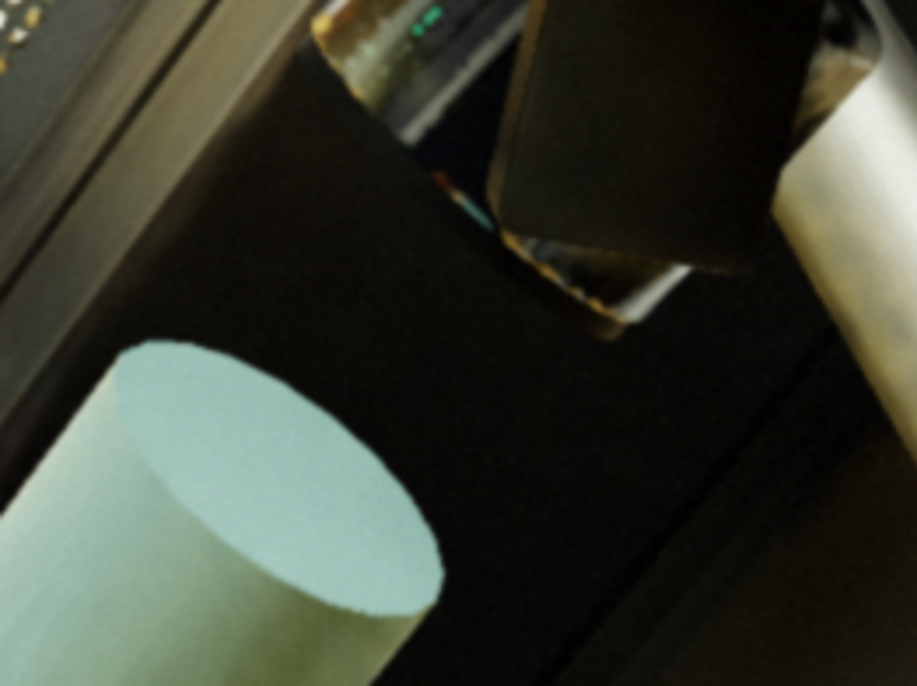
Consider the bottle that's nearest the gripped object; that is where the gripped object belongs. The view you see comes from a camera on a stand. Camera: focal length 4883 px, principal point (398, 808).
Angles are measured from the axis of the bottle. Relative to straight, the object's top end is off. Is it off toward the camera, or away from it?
away
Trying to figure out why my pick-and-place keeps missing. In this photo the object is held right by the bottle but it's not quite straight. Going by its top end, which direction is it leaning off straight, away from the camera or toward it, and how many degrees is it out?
Away from the camera, 10°
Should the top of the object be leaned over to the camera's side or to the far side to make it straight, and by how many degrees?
To the camera's side, 10 degrees.
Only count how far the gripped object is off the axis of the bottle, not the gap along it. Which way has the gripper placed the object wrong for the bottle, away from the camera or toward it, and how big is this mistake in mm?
Away from the camera, 28.7 mm.
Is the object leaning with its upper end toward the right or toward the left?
Its upper end is leaning toward the right.
